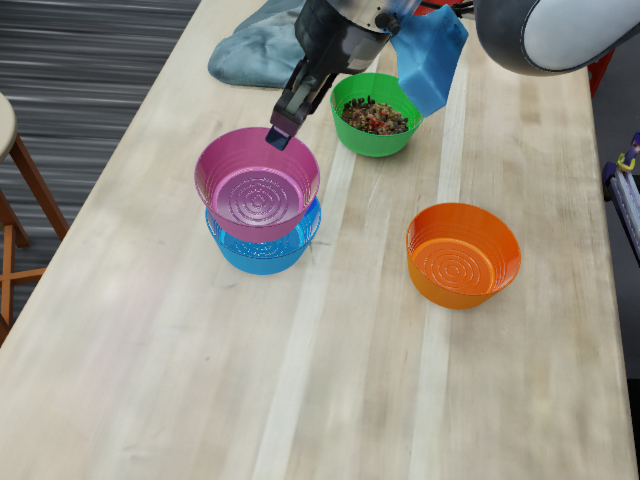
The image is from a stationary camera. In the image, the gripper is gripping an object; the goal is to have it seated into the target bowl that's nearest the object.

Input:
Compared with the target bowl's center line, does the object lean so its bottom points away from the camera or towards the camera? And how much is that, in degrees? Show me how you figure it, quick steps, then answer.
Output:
If it were straight, the object would be seen about 41° from end-on
It's seen about 35° from end-on
Its upper end leans 41 - 35 = 6° towards the camera, so its bottom points away from the camera
So: 6° away
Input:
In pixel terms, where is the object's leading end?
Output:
[258, 204]
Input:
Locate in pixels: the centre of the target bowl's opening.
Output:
[263, 211]
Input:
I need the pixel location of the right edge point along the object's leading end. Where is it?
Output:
[304, 204]
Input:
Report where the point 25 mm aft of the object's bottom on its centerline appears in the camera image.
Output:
[258, 189]
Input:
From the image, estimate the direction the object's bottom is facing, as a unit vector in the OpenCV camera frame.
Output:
[-0.08, 0.52, 0.85]
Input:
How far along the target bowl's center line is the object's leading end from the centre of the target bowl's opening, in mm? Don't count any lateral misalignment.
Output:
12.3 mm
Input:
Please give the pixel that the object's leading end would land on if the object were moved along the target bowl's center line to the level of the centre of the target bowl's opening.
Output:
[258, 211]
